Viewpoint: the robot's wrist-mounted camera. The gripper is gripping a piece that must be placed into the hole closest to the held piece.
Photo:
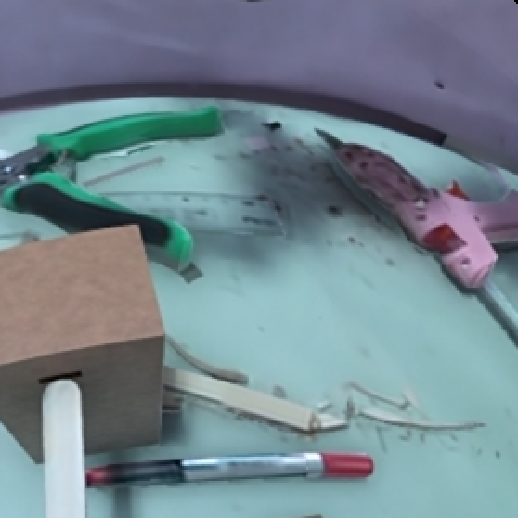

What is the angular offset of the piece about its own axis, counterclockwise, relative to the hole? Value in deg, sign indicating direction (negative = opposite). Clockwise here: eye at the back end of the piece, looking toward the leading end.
6
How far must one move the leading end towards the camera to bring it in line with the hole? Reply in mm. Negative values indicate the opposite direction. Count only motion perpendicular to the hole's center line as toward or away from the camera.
0.3
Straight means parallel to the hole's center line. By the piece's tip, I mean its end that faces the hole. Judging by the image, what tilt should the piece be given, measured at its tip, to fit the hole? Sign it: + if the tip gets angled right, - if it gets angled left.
-5°
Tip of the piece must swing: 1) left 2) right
1
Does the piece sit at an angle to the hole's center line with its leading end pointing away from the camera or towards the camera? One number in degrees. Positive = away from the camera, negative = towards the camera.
5
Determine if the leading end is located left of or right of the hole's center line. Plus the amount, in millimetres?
right, 0.1 mm
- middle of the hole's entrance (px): (59, 377)
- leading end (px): (60, 381)
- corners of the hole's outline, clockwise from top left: (36, 379), (80, 370), (82, 376), (39, 384)
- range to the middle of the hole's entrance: 13.5 cm
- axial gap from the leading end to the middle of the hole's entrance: 1.1 mm
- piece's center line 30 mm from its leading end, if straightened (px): (75, 487)
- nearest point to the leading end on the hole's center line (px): (60, 381)
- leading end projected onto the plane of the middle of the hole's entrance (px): (60, 378)
